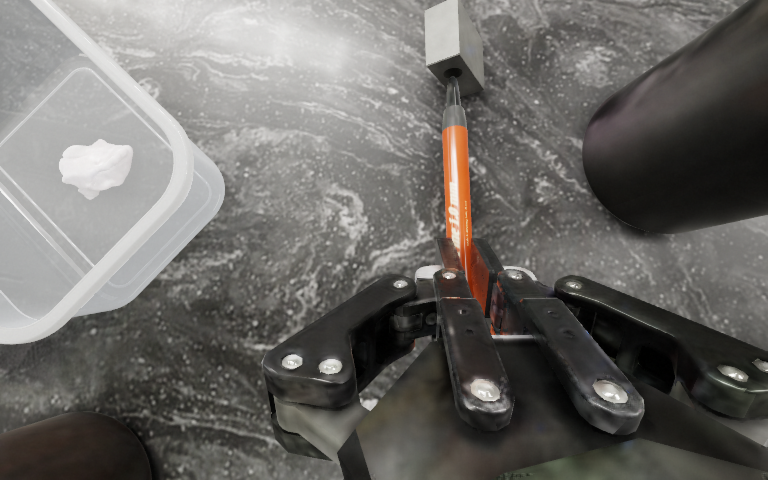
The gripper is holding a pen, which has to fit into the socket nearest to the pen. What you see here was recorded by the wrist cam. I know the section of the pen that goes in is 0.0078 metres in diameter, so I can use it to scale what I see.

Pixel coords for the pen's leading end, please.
[452, 77]
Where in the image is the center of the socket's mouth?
[452, 73]
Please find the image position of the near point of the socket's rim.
[452, 68]
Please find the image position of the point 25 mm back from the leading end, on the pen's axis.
[453, 114]
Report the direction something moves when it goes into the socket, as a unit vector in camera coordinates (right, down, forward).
[-0.02, -1.00, 0.09]
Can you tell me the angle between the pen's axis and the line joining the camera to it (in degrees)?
50
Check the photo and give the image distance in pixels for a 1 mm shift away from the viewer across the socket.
1.0
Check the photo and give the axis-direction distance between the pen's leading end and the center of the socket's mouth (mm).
1.9
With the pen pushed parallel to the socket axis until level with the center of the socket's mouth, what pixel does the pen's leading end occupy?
[452, 74]
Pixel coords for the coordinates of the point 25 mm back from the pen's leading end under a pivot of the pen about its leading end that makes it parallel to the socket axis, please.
[453, 119]
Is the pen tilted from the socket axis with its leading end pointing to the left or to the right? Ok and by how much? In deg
0°
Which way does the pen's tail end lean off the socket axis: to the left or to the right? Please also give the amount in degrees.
0°
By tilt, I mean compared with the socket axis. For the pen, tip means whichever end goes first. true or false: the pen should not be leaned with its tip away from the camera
true
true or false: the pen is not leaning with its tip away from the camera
false
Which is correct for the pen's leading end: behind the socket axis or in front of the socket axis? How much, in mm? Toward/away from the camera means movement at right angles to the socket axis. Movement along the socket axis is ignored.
0.6 mm behind
